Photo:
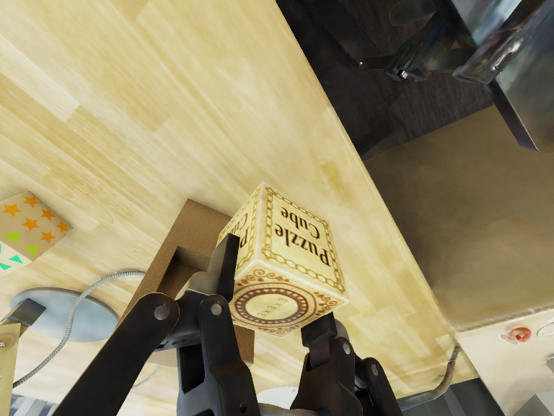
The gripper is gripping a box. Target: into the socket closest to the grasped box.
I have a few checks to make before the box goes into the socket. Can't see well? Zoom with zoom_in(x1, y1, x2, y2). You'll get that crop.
zoom_in(70, 116, 370, 416)
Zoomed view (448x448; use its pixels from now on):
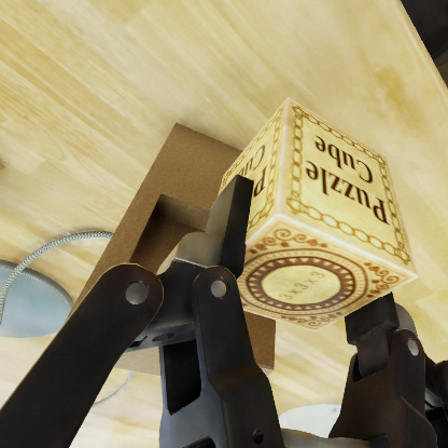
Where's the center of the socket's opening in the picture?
(197, 254)
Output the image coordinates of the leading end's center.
(266, 247)
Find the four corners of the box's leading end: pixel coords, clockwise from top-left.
(223, 175), (314, 217), (316, 332), (190, 294)
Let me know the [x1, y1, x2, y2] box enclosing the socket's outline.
[112, 193, 254, 327]
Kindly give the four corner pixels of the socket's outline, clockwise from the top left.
(160, 193), (254, 226), (242, 327), (112, 296)
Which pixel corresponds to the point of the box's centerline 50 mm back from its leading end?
(334, 188)
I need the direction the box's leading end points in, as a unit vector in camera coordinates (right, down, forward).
[-0.59, 0.62, 0.51]
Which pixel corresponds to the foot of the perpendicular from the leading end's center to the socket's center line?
(227, 208)
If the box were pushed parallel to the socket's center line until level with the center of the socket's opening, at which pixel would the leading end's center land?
(231, 291)
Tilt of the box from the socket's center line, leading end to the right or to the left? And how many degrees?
Left, 7 deg
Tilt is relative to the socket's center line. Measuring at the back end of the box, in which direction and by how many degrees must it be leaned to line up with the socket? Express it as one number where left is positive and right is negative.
+7°
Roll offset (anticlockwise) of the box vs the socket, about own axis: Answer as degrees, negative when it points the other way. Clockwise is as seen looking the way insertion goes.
+1
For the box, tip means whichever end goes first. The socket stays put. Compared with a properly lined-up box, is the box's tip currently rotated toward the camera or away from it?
The tip is rotated 3° away from the camera.
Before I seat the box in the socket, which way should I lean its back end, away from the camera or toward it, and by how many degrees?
Away from the camera, by 3 degrees.
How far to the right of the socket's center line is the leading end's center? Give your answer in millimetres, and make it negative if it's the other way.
+25.8
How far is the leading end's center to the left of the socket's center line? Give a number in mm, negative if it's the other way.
-25.8
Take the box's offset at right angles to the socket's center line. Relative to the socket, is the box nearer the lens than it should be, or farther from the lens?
Nearer
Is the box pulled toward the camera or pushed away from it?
pulled
